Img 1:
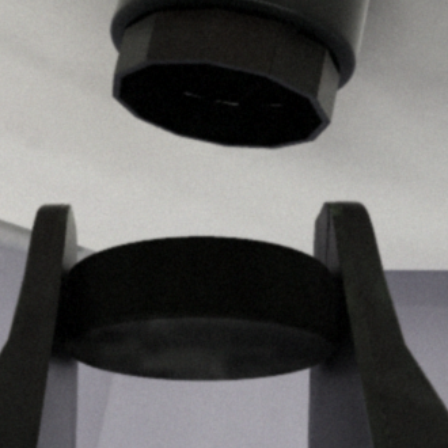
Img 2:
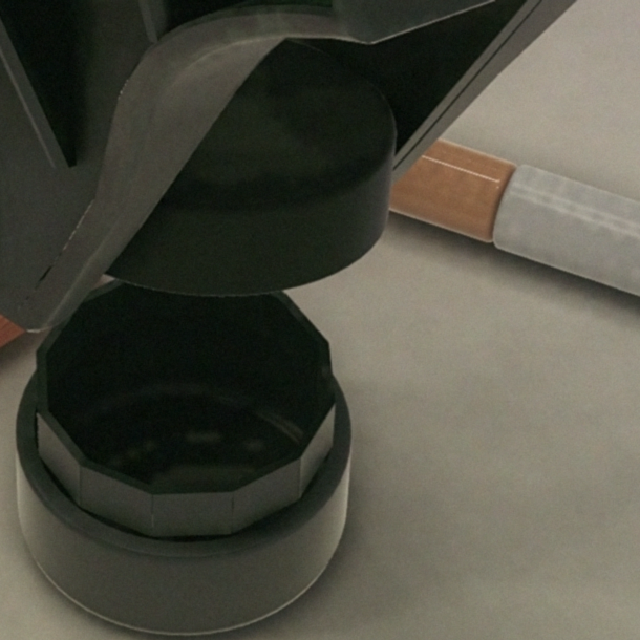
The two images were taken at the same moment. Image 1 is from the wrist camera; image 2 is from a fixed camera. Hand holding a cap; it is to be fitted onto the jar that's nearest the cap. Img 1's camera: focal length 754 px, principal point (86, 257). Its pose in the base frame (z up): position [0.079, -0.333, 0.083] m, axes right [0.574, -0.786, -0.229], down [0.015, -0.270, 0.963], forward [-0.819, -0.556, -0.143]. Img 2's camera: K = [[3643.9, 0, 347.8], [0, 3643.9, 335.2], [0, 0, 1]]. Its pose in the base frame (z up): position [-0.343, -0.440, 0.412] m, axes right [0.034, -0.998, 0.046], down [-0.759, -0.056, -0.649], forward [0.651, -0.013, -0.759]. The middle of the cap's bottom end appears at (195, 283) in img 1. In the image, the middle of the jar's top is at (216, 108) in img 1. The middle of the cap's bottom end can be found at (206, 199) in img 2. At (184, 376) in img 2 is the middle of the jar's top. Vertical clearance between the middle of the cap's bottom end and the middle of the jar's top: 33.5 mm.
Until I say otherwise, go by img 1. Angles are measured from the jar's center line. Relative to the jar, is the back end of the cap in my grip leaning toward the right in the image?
Yes

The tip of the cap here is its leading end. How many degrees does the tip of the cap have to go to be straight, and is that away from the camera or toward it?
11°, toward the camera

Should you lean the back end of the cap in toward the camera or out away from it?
away

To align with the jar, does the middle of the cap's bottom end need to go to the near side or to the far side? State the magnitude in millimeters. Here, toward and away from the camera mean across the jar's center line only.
0.0 mm
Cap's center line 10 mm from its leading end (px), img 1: (196, 337)
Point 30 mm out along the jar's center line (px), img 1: (183, 261)
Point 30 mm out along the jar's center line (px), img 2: (187, 229)
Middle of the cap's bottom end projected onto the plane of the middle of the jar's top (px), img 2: (202, 366)
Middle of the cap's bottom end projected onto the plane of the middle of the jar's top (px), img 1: (233, 111)
